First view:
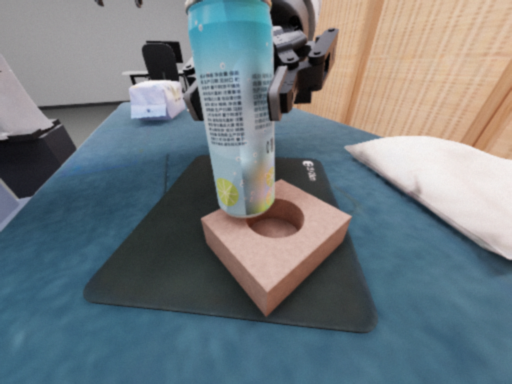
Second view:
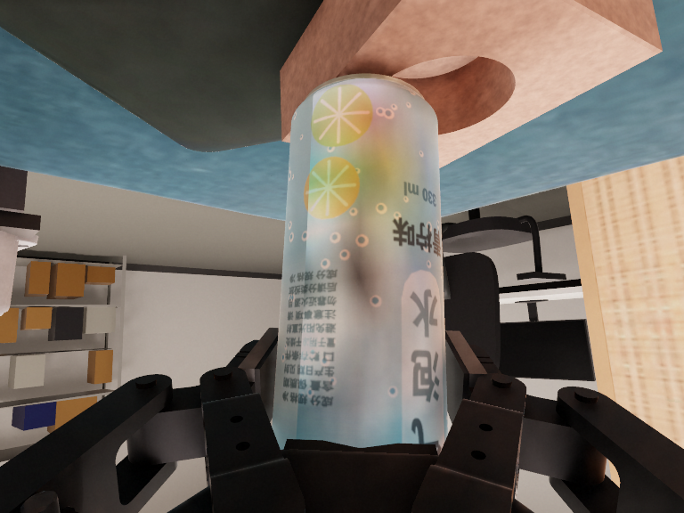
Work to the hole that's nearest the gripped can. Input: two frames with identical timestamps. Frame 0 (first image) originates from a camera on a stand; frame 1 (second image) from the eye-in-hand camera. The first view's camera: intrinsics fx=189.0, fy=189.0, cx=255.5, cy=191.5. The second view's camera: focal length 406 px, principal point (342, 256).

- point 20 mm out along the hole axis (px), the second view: (442, 150)
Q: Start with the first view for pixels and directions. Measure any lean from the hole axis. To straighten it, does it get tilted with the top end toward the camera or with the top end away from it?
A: Top toward
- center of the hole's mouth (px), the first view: (274, 215)
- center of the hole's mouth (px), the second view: (437, 103)
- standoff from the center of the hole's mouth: 4.4 mm
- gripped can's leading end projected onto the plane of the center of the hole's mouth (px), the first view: (247, 207)
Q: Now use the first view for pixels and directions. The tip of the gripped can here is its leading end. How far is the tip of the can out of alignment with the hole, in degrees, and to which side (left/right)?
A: 3 degrees, right
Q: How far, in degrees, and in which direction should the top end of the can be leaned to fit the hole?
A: 3° to the right
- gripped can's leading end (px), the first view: (247, 204)
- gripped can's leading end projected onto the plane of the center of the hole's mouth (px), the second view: (363, 103)
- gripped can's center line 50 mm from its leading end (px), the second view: (361, 237)
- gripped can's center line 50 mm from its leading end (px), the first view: (242, 156)
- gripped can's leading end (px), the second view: (363, 113)
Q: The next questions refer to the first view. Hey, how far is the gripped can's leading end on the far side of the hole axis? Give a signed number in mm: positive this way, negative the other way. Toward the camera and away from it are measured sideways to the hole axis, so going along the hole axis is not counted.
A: 12.2
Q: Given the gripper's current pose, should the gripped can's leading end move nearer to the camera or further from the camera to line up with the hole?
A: nearer
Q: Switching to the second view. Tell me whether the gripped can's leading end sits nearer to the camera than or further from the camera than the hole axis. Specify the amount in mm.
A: nearer, 7.9 mm
